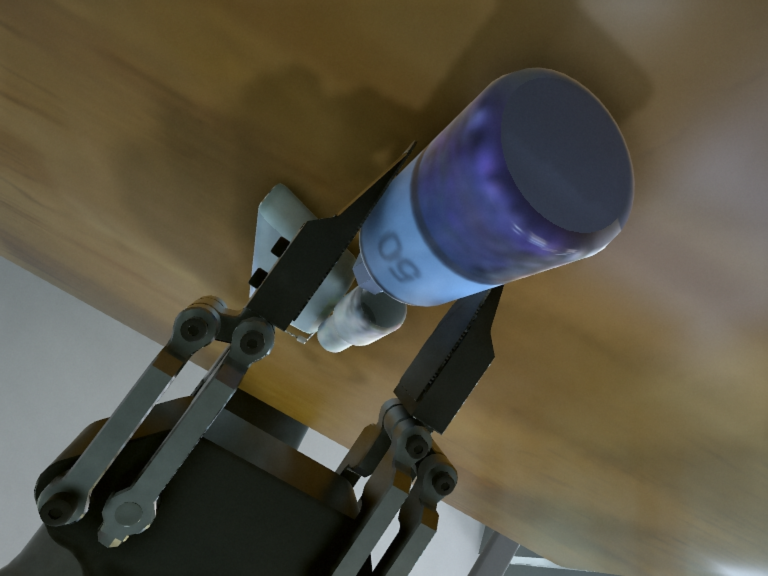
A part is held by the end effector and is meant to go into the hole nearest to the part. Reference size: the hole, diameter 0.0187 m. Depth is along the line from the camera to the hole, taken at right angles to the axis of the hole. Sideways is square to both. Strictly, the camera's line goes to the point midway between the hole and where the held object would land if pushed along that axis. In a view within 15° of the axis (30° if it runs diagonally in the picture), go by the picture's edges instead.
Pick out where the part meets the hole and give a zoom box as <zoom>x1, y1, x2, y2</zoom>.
<zoom>290, 210, 480, 400</zoom>
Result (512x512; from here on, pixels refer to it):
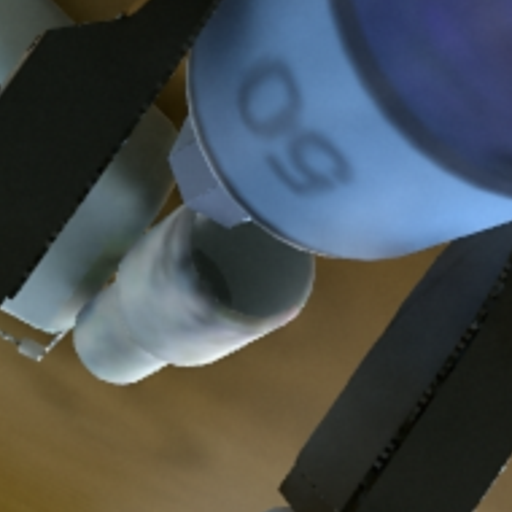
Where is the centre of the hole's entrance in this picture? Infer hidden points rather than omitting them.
(251, 251)
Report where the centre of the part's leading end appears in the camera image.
(228, 165)
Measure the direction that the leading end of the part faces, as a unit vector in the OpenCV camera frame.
[-0.39, 0.19, 0.90]
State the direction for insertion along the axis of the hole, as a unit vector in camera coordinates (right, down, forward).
[-0.48, 0.33, 0.81]
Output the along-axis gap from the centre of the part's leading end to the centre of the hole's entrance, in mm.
5 mm
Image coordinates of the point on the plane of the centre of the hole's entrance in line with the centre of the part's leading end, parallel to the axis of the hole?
(212, 178)
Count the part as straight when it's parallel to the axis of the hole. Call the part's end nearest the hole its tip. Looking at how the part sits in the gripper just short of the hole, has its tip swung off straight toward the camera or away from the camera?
Its tip has swung 10.3° away from the camera.
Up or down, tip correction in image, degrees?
Down 3.6°
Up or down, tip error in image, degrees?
Up 3.6°
